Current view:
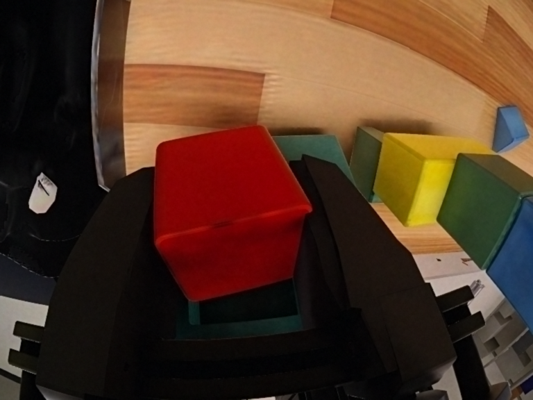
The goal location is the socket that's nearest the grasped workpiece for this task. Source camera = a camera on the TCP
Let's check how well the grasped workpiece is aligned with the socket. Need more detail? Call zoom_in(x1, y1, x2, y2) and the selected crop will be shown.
zoom_in(100, 120, 380, 400)
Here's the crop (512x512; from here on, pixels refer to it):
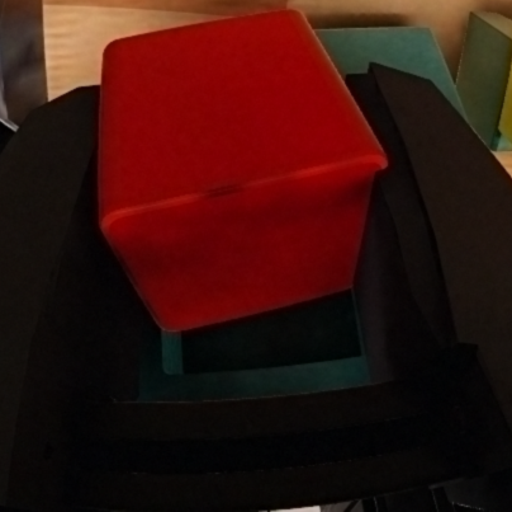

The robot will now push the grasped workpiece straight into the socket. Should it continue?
No. Swing the grasped workpiece's tail end 12° towards the camera, pivoting on its leading end. Turn it 9° clockwise, as seen from its tail end. Shift the grasped workpiece 2.7 mm right and 4.1 mm towards the camera. Then guide it straight in.

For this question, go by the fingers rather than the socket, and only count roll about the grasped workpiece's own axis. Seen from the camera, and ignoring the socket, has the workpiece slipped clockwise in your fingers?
No

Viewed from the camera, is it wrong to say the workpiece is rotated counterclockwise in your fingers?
No
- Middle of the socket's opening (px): [262, 262]
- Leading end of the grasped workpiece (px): [240, 229]
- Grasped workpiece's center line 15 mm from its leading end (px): [230, 166]
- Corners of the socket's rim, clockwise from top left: [160, 178], [346, 163], [382, 353], [163, 374]
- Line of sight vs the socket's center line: 19°
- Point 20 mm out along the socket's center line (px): [257, 212]
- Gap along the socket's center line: 5.3 mm
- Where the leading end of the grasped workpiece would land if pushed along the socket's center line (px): [242, 241]
